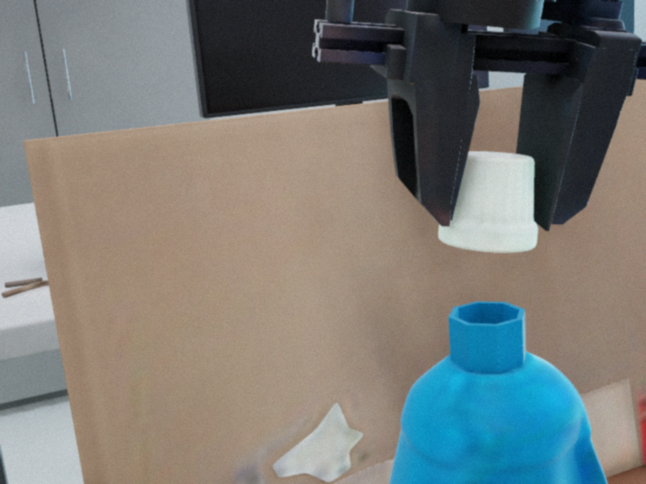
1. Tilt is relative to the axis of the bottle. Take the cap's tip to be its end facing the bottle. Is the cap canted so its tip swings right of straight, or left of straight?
Left

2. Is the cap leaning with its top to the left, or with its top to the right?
Top to the right

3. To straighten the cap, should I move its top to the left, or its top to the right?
Top to the left

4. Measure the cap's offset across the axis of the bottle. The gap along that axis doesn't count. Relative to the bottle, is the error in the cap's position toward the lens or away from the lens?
Away from the lens

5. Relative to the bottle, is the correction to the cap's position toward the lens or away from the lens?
Toward the lens

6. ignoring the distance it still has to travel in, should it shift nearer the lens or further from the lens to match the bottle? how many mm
nearer the lens, 5 mm

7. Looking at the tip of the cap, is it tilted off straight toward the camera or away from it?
Toward

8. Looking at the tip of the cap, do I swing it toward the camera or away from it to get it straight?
Away

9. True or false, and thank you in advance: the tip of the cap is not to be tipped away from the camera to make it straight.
False
